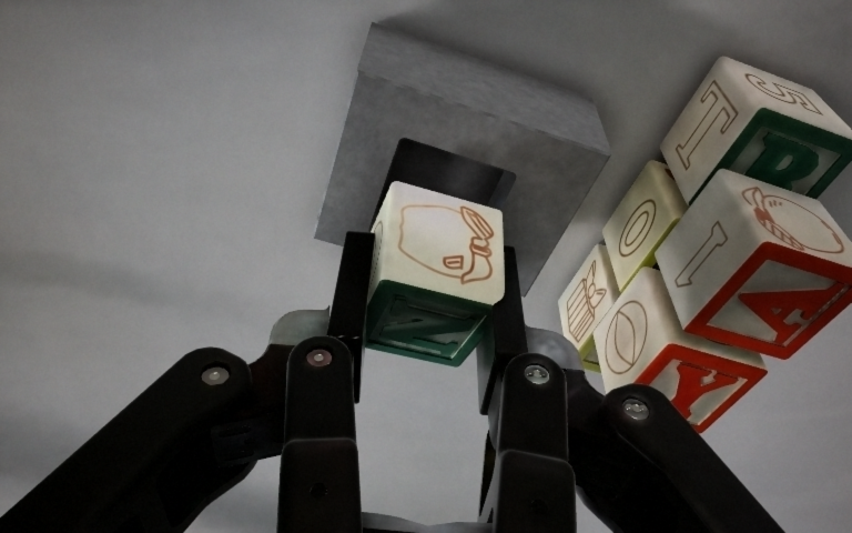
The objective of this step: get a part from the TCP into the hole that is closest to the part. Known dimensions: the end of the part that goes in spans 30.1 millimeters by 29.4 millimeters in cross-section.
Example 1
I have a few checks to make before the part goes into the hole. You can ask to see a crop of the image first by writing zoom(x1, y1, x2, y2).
zoom(280, 120, 580, 420)
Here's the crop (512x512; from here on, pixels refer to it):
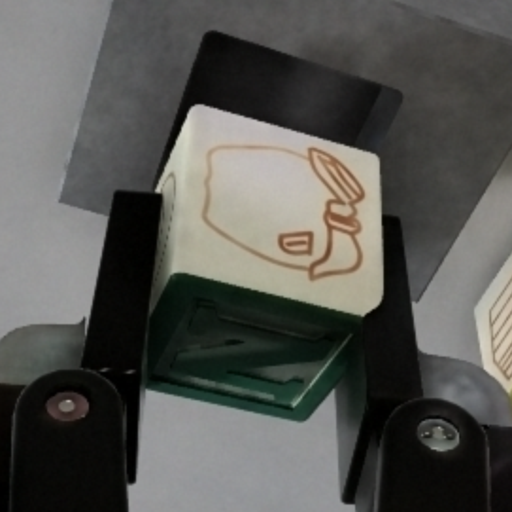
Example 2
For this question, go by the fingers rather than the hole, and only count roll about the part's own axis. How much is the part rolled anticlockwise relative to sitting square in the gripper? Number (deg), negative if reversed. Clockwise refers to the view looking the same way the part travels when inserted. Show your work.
Across its leading end, its midline runs from (164, 164) to (343, 211)
Square in the fingers, that would run from (161, 179) to (349, 198)
So it's rolled about 14° clockwise
Answer: -14
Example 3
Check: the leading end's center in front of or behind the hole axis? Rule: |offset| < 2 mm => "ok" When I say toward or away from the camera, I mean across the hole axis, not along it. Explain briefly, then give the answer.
Leading end at (256, 188), hole at (272, 145)
Gap along the axis ≈ 5.1 mm
Pushed straight in, it lands at (257, 169)
Its miss has a component of 24.3 px away from the viewer
Scale that way ≈ 5.2 px/mm
Offset = 24.3 / 5.2 = 4.7 mm
Answer: behind
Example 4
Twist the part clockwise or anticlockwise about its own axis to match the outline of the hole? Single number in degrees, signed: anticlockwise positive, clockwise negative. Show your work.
Across its leading end, its midline runs from (164, 164) to (343, 211)
Matched to the hole, that would run from (164, 165) to (344, 210)
So it's rolled about 1° clockwise
Answer: 1
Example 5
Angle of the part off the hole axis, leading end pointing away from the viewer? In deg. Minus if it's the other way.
-12
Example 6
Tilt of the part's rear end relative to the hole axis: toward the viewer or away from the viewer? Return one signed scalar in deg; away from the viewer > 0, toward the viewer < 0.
12
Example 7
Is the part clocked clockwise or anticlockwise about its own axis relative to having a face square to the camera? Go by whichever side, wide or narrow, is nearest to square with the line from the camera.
clockwise
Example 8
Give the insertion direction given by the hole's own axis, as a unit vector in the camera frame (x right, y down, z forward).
[0.04, -0.65, 0.76]
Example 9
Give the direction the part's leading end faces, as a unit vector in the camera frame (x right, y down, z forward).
[0.05, -0.80, 0.60]
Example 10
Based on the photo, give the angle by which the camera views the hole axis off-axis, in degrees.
35°
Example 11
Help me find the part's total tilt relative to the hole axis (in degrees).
12°
